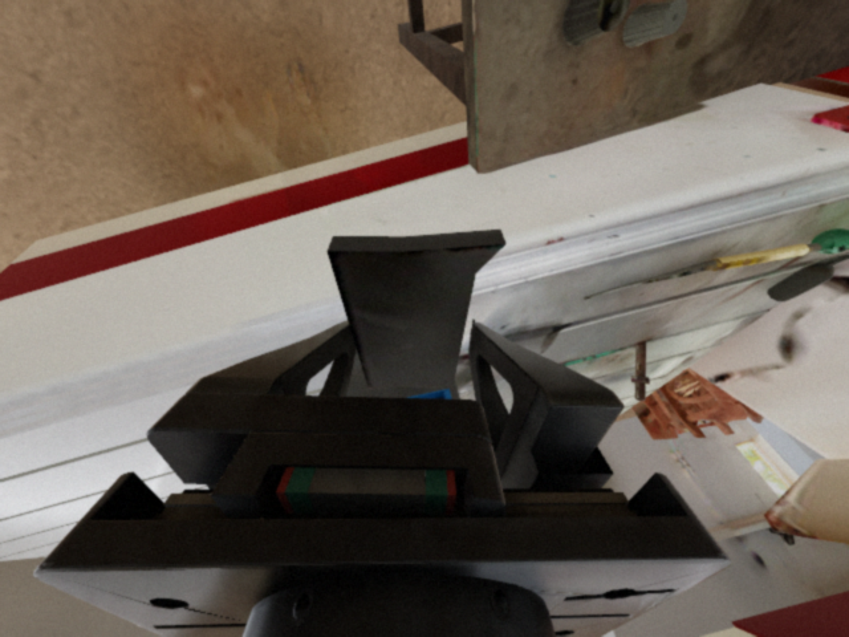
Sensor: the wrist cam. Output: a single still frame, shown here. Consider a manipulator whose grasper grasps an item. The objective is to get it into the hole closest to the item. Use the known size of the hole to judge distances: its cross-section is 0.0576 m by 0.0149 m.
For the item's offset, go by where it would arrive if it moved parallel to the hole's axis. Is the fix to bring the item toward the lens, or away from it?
Away from the lens, 8 mm.
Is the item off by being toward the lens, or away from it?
Toward the lens, 8 mm.
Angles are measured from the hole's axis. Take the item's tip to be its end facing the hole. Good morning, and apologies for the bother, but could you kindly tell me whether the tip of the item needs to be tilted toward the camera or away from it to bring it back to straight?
Away
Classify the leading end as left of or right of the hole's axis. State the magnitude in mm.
Right, 2 mm
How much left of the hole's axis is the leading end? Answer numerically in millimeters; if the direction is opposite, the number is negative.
-2
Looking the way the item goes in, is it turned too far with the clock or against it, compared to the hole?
With it
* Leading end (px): (410, 381)
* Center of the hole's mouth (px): (412, 406)
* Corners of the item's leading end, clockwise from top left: (370, 375), (451, 373), (453, 386), (368, 389)
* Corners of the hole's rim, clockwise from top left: (377, 405), (444, 390), (448, 407), (379, 422)
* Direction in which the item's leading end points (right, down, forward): [0.03, 0.67, 0.74]
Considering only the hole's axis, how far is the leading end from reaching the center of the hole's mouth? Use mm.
Can't tell exactly from this far: probably 58 to 82 mm. A closer look would help.
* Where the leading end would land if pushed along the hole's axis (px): (416, 415)
